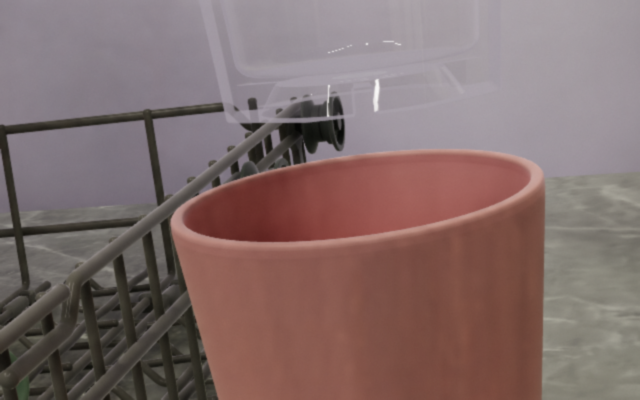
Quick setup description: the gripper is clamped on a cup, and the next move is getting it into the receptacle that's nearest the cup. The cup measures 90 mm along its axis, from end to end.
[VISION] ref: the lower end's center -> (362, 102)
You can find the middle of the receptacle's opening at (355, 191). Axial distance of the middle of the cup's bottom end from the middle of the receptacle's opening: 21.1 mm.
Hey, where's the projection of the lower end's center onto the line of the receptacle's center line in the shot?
(344, 103)
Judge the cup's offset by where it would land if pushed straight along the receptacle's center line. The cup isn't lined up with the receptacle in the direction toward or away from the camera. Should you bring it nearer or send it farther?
Farther
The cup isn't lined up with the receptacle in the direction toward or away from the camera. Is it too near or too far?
Too near
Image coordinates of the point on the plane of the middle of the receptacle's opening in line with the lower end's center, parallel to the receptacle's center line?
(374, 190)
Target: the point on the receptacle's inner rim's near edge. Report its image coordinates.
(360, 235)
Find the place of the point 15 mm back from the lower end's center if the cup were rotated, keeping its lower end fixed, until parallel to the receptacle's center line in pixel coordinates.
(354, 37)
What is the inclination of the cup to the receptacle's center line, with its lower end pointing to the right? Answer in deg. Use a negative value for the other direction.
-1
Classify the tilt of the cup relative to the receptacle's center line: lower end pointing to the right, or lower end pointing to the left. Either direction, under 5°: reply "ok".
ok
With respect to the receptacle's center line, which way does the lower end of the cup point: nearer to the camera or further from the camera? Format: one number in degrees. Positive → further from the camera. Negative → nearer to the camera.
-4
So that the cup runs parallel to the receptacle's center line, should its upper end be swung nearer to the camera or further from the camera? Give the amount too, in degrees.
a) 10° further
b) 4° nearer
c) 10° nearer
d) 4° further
b
